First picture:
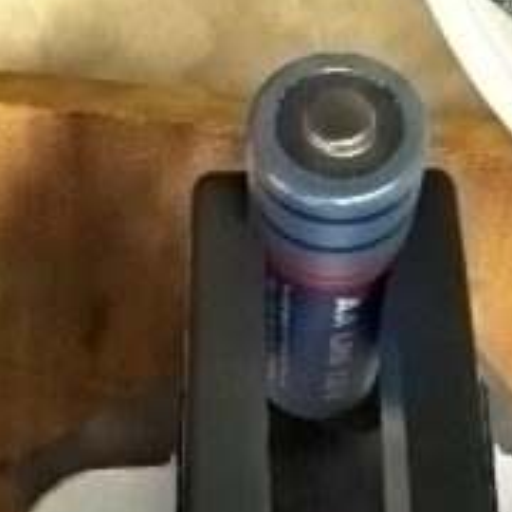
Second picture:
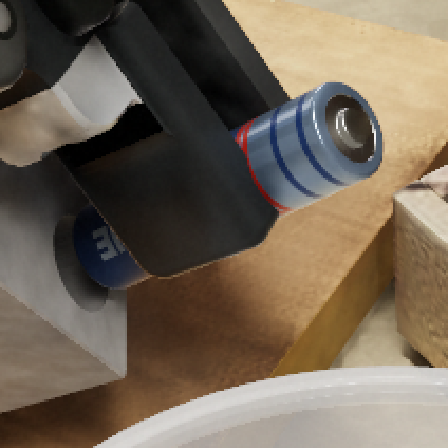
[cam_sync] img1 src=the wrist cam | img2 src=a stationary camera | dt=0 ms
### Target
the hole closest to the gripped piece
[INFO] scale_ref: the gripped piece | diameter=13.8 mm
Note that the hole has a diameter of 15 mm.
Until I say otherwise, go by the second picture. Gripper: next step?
Swing the gripped piece's rear end 5.7° down in the image and 16.0° away from the camera, pivoting on its leading end. Move the gripped piece 1.3 mm down in the image and 4.4 mm toward the camera. Then slide it straight in.
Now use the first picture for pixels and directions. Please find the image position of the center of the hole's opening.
[358, 375]
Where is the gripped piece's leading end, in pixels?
[315, 362]
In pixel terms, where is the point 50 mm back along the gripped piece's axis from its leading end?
[339, 116]
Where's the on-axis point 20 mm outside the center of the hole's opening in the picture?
[329, 268]
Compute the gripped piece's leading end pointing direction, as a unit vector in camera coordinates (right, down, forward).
[0.01, 0.46, 0.89]
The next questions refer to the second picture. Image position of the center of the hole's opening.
[81, 263]
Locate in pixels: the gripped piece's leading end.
[105, 246]
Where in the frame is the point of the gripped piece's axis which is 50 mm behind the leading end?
[355, 126]
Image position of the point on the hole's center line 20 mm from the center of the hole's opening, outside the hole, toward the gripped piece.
[198, 225]
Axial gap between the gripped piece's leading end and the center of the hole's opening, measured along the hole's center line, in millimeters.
2.4 mm
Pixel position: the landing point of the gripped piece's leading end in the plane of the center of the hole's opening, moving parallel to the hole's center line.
[92, 251]
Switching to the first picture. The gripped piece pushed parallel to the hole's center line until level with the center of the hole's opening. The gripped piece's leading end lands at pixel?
[319, 373]
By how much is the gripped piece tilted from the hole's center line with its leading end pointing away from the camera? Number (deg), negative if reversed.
+14.6
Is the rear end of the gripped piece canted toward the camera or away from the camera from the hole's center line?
toward
